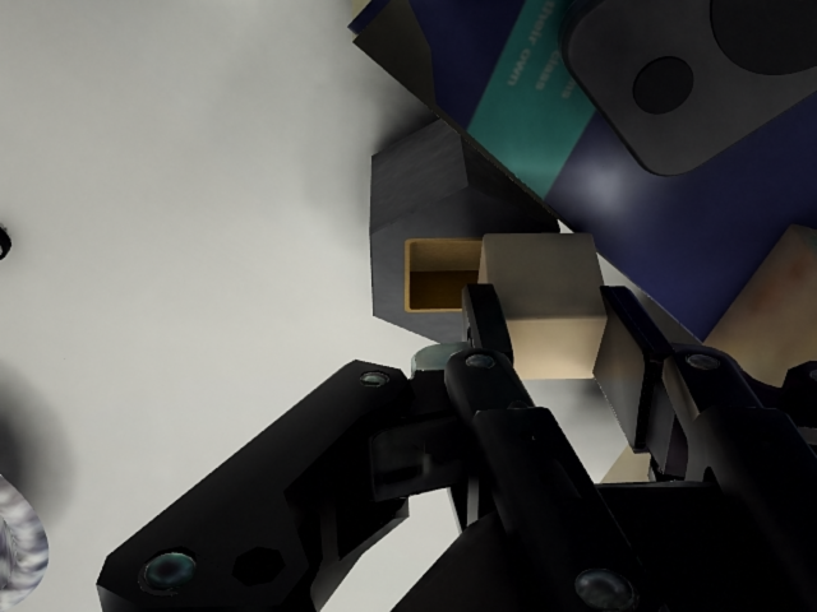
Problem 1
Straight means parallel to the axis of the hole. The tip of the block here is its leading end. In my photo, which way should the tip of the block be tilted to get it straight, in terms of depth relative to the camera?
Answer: Away from the camera
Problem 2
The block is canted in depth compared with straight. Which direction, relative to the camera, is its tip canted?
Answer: Toward the camera
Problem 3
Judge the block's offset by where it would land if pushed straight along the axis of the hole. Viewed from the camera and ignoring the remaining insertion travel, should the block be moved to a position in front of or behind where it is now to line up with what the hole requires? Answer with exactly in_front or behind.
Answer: behind
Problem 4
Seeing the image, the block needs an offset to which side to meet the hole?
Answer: The left
